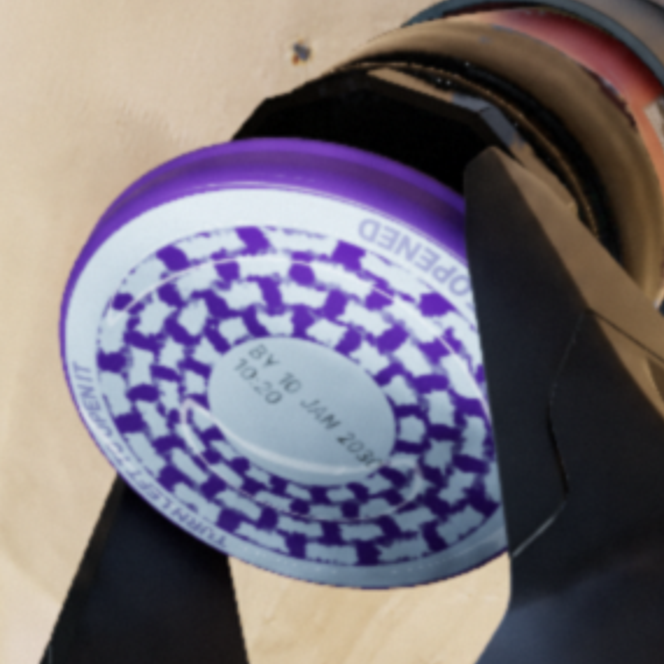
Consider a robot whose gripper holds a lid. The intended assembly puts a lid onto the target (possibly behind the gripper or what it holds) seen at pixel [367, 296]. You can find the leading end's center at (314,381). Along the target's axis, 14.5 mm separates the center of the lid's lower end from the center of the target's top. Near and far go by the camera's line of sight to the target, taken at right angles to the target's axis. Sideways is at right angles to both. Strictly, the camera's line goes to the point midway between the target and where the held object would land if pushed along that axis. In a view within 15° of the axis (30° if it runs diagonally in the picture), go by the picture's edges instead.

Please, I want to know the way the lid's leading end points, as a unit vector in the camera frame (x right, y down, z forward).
[0.28, -0.63, 0.73]
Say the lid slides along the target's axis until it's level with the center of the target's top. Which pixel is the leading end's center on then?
(366,339)
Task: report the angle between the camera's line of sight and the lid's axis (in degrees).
43
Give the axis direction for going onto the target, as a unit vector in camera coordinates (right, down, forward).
[0.49, -0.41, 0.77]
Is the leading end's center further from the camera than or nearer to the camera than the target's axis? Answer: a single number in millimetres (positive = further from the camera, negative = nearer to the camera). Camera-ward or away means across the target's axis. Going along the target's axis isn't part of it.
5
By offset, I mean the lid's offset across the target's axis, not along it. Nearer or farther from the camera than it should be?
farther
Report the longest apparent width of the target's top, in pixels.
435
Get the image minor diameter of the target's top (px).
363
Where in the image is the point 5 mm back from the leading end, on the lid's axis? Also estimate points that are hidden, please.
(303,407)
